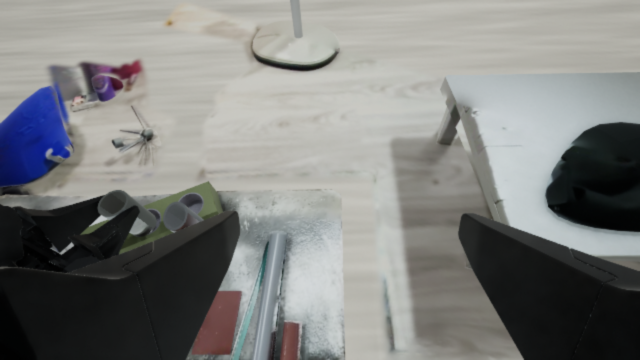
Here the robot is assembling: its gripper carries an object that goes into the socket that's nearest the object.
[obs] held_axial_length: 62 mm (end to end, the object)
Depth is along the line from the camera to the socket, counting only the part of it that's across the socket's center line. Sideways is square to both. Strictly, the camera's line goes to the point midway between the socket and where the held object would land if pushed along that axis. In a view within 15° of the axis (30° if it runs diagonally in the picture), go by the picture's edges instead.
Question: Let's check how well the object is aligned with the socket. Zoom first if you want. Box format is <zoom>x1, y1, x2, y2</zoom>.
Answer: <zoom>90, 190, 190, 290</zoom>
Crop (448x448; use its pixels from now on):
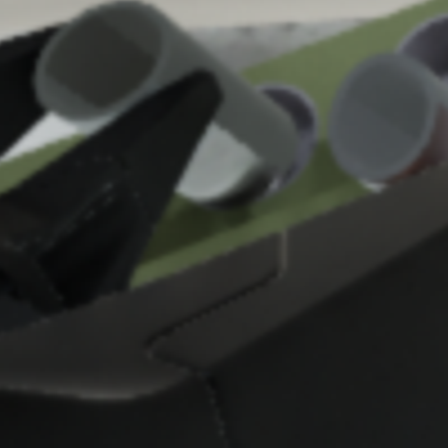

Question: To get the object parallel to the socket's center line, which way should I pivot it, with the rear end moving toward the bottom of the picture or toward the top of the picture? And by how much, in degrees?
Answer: 2° down

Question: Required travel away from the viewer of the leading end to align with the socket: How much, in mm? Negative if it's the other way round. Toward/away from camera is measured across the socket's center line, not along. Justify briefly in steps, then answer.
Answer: Leading end at (240, 155), socket at (256, 142)
Gap along the axis ≈ 10.4 mm
Pushed straight in, it lands at (260, 167)
Its miss has a component of 20.6 px toward the viewer
Scale that way ≈ 2.75 px/mm
Offset = 20.6 / 2.75 = 7.5 mm
Answer: 7.5

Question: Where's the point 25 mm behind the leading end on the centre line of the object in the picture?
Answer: (190, 119)

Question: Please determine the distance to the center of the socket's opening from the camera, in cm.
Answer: 45.1 cm

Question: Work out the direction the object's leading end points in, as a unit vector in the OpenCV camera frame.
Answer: [0.01, 0.53, 0.85]
